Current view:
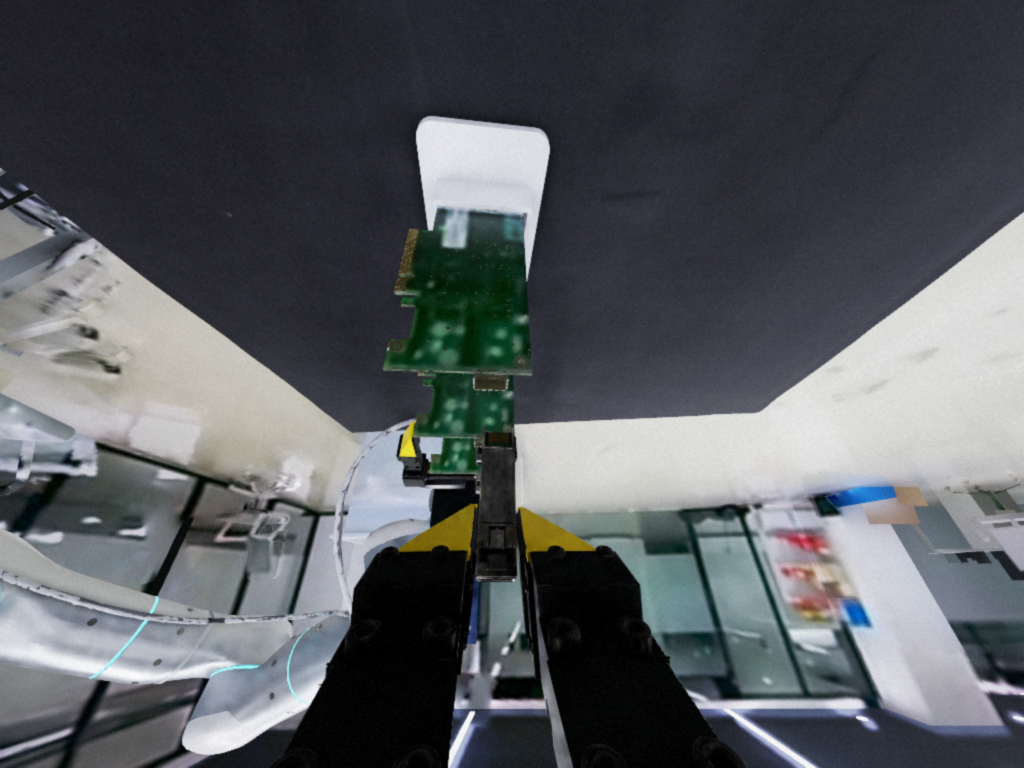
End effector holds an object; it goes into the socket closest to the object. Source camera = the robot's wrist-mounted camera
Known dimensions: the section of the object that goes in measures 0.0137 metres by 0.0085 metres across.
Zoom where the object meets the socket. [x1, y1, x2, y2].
[400, 340, 660, 600]
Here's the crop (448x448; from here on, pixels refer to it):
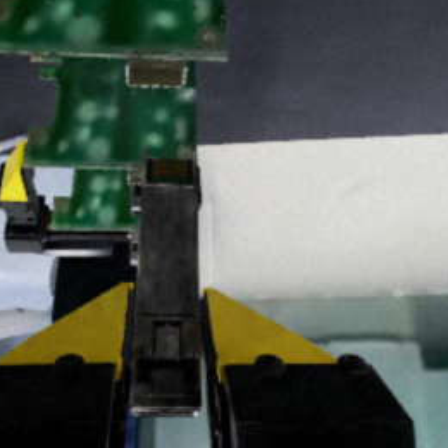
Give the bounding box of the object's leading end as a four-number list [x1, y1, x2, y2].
[142, 146, 198, 164]
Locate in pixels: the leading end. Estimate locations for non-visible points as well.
(169, 155)
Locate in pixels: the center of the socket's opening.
(156, 76)
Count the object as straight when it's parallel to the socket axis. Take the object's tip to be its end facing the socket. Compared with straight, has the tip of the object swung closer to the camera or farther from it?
farther
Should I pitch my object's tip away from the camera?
No.
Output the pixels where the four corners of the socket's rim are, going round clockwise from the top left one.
(128, 65), (184, 67), (182, 86), (129, 84)
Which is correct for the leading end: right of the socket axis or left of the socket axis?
right
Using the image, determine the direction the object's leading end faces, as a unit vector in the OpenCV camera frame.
[-0.01, -0.80, 0.60]
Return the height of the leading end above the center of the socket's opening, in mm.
17.7 mm
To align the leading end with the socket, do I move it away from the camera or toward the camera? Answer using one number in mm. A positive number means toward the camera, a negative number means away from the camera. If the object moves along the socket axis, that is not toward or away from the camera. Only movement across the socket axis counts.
+9.9
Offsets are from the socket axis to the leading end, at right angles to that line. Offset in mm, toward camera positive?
-9.9 mm
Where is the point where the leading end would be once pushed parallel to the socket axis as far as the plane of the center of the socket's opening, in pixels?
(170, 95)
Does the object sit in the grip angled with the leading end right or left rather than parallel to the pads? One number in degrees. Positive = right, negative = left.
0
